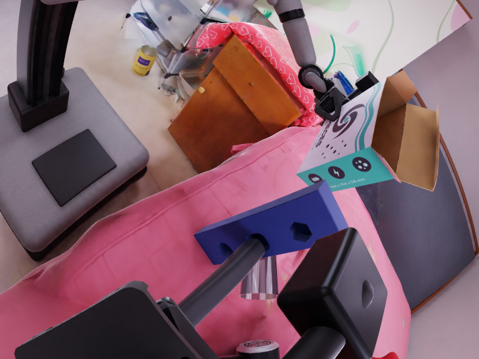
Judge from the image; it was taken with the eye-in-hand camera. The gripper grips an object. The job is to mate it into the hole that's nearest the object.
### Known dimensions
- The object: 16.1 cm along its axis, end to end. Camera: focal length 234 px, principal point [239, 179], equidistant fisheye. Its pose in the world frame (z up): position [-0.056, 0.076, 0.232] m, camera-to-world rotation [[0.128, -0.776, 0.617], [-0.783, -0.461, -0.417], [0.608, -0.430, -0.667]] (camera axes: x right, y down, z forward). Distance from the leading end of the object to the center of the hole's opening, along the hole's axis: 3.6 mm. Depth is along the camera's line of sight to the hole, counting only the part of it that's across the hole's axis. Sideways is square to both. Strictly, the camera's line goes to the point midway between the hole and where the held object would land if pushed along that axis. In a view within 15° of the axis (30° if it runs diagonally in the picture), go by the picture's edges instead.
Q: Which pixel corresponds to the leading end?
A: [254, 247]

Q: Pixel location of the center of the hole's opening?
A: [257, 243]

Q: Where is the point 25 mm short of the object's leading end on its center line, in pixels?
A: [242, 260]

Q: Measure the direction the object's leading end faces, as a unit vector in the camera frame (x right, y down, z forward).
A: [0.49, -0.28, 0.83]

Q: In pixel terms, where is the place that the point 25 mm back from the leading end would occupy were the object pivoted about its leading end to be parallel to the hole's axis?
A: [240, 262]

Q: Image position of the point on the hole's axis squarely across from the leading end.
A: [255, 245]

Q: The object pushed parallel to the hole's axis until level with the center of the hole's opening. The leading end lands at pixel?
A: [255, 245]

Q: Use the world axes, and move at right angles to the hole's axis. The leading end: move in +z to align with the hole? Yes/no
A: Yes

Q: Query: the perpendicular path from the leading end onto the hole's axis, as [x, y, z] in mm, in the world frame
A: [1.1, 1.6, 4.2]

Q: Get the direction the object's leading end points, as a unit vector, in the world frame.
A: [0.79, -0.60, -0.13]

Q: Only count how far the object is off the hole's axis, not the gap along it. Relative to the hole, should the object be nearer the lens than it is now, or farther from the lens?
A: Nearer

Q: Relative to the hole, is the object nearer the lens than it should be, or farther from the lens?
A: Farther

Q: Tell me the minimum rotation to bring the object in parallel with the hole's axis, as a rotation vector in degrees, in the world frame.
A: [-4, -6, 3]

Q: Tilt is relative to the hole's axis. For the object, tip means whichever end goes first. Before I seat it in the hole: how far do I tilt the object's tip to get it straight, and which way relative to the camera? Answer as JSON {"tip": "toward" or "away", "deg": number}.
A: {"tip": "toward", "deg": 8.1}
